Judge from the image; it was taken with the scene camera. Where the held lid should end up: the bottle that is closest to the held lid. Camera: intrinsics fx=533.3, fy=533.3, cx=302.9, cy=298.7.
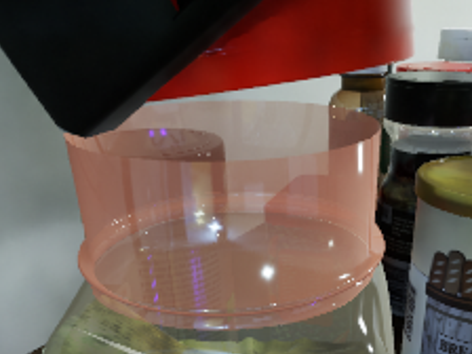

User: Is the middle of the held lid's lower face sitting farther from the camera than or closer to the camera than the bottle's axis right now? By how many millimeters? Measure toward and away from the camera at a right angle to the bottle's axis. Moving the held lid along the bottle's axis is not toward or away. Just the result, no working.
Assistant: Farther, 5 mm
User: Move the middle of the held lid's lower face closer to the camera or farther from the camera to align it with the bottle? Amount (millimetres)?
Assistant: Closer, 5 mm
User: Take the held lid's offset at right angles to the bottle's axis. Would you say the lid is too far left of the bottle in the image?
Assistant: No
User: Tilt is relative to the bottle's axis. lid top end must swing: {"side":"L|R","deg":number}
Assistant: {"side":"R","deg":7}
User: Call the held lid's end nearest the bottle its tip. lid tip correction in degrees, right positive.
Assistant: -7
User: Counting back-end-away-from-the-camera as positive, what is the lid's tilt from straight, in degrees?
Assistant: 4 degrees
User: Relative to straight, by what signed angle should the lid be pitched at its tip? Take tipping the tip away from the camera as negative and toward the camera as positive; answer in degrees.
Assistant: -4°
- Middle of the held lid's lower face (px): (240, 80)
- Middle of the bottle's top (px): (234, 233)
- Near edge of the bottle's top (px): (236, 307)
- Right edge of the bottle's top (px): (381, 226)
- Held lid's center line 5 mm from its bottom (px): (234, 46)
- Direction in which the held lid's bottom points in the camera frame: [0.13, 0.90, 0.43]
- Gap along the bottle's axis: 24 mm
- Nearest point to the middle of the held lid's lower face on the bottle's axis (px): (224, 84)
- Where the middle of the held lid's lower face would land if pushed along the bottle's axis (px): (248, 223)
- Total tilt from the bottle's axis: 8 degrees
